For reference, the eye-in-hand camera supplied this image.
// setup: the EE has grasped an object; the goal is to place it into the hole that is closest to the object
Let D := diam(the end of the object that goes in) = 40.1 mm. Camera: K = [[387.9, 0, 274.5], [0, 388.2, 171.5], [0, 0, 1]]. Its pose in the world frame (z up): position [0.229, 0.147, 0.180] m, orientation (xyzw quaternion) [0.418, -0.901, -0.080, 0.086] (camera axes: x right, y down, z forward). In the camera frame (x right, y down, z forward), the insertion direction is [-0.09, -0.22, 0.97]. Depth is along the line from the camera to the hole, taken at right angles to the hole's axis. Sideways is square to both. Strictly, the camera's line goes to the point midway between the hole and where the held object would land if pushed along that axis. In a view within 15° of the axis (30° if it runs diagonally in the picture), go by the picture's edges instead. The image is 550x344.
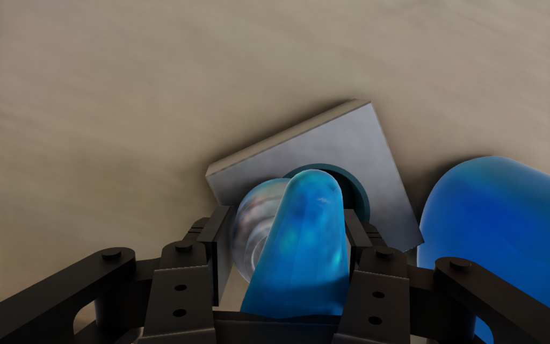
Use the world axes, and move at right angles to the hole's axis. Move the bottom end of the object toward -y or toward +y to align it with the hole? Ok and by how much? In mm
-y, 12.3 mm
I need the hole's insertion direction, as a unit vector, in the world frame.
[0.00, 0.00, -1.00]
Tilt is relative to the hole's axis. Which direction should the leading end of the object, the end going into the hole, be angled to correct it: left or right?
left
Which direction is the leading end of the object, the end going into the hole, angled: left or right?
right
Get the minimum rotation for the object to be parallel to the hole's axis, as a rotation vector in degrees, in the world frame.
[7, -4, 0]
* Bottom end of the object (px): (284, 224)
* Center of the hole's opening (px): (317, 216)
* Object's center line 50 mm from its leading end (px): (281, 290)
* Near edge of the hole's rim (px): (298, 173)
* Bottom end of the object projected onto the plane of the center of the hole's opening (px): (283, 220)
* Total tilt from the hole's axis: 8 deg
